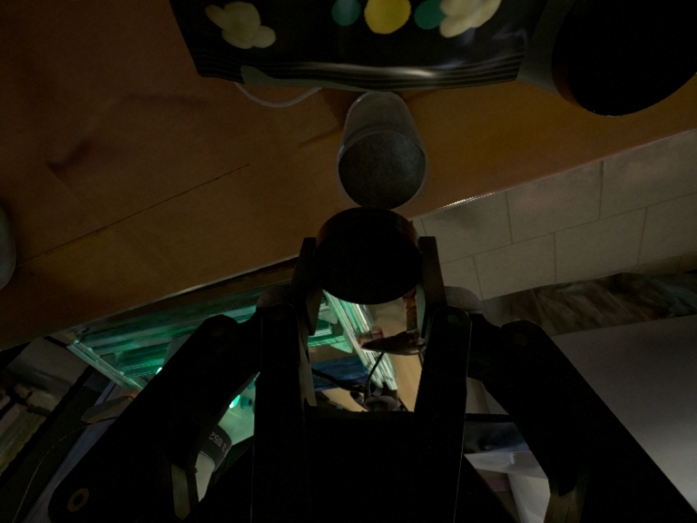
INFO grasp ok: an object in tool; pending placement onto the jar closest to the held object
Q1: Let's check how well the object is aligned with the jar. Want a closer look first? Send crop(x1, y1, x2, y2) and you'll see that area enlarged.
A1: crop(200, 90, 450, 340)
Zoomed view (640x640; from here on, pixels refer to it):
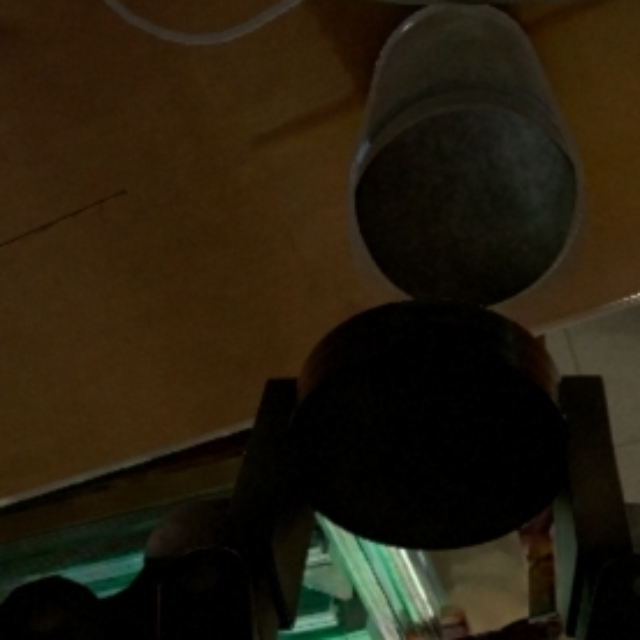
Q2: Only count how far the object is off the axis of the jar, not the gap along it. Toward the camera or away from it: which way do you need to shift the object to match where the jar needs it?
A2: Toward
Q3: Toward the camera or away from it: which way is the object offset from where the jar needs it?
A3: Away
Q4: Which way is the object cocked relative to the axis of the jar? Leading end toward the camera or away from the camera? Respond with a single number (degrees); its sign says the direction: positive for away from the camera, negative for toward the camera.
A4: -7.3
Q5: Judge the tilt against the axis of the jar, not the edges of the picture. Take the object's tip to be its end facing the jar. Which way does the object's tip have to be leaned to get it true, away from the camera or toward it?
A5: Away
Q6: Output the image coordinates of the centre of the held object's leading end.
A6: (428, 408)
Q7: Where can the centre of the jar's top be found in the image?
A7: (465, 214)
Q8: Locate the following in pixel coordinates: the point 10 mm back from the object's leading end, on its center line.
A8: (427, 451)
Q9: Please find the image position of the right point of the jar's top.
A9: (574, 209)
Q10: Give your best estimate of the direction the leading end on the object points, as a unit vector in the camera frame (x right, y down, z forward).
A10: [0.05, -0.70, 0.71]
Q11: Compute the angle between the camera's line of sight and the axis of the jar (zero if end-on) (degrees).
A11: 21.6°
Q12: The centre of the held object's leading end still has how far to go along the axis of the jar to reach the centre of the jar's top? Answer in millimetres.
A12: 23.9 mm
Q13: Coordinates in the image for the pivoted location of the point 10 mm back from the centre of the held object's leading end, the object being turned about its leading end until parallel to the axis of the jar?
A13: (427, 445)
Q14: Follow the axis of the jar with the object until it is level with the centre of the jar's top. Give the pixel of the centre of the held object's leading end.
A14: (429, 337)
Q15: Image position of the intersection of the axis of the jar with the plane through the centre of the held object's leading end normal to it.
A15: (470, 275)
